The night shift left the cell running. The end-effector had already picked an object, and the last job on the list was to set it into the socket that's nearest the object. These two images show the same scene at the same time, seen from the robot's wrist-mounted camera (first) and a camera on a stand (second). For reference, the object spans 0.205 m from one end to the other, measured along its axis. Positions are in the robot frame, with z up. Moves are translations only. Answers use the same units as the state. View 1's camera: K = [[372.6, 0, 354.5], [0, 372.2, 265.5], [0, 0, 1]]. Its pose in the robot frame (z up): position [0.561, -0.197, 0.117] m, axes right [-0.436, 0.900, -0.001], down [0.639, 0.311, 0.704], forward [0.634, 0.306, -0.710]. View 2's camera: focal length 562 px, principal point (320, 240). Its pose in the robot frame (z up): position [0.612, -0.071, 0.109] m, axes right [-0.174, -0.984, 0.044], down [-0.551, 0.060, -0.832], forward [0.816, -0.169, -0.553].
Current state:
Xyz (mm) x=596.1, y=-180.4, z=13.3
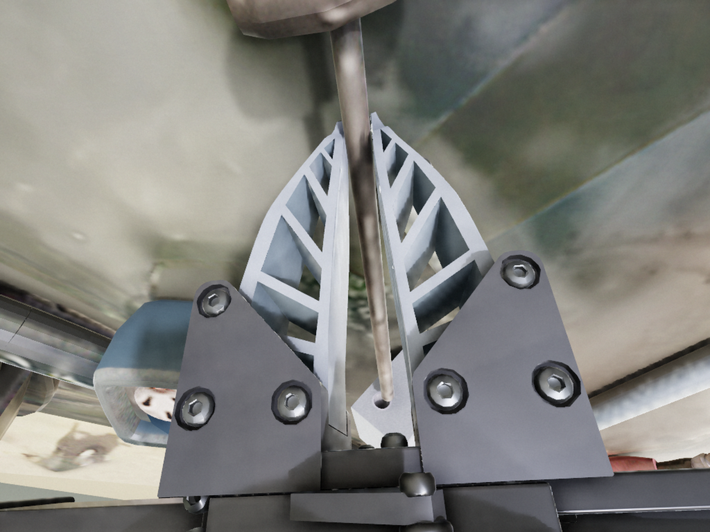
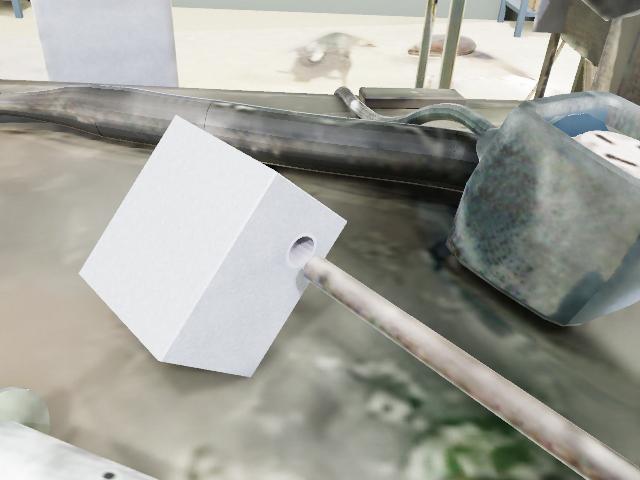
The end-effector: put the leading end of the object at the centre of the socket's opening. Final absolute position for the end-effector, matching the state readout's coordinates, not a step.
x=605.4, y=-179.1, z=12.0
